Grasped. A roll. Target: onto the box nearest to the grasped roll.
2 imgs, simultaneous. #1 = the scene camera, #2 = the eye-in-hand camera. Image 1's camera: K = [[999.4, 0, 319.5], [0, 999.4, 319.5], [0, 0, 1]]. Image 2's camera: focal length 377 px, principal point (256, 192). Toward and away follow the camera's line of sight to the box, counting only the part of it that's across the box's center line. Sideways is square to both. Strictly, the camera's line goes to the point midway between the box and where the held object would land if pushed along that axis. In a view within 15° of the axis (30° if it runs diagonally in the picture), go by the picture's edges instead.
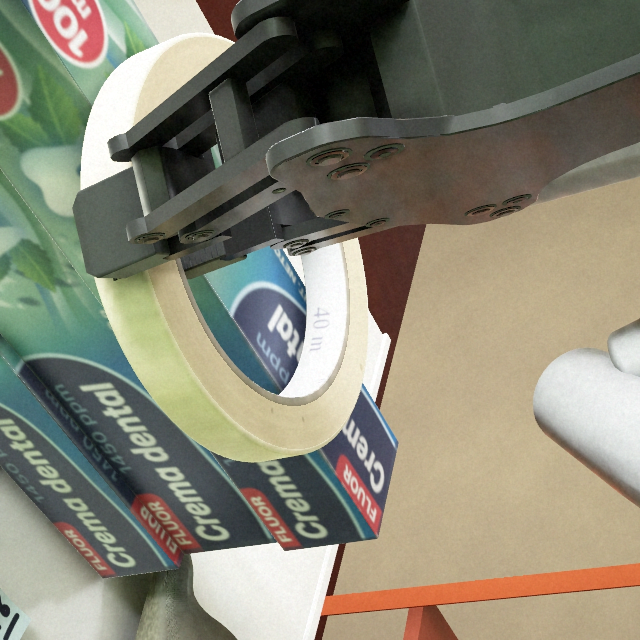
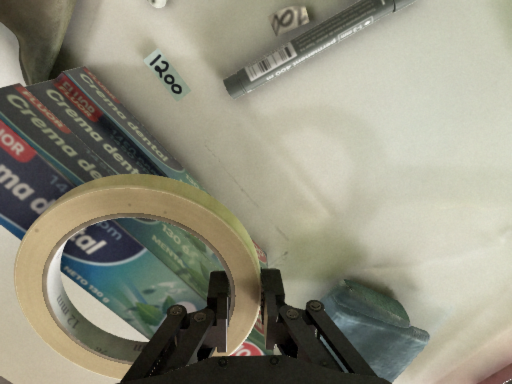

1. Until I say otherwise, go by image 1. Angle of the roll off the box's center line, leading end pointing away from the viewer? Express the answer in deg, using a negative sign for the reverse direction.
1
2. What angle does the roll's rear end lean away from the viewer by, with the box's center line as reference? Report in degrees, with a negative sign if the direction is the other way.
-1
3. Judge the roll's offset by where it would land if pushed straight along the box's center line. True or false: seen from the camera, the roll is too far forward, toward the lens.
True
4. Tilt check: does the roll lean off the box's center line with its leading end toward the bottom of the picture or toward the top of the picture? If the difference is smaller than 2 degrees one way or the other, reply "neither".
neither
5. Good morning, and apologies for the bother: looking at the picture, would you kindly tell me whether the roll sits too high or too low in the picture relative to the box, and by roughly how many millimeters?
Too high, by 4 mm
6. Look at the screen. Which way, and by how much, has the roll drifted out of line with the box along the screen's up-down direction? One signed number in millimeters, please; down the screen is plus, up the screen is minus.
-4 mm
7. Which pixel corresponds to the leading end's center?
(225, 254)
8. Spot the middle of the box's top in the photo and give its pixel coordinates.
(248, 262)
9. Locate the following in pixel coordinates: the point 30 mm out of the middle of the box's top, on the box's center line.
(349, 234)
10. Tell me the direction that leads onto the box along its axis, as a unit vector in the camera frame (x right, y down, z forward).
[-0.87, 0.22, 0.44]
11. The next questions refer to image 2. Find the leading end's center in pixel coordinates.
(147, 278)
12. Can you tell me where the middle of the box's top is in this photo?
(120, 274)
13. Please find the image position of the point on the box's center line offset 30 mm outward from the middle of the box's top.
(97, 320)
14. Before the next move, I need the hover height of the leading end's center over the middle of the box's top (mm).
1 mm
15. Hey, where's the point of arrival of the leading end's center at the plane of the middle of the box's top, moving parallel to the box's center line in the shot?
(148, 277)
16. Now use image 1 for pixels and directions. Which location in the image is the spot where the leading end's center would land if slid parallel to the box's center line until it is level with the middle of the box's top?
(221, 255)
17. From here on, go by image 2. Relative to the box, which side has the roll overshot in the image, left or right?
Right
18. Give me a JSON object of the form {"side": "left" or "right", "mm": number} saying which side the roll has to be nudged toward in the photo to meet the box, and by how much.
{"side": "left", "mm": 12}
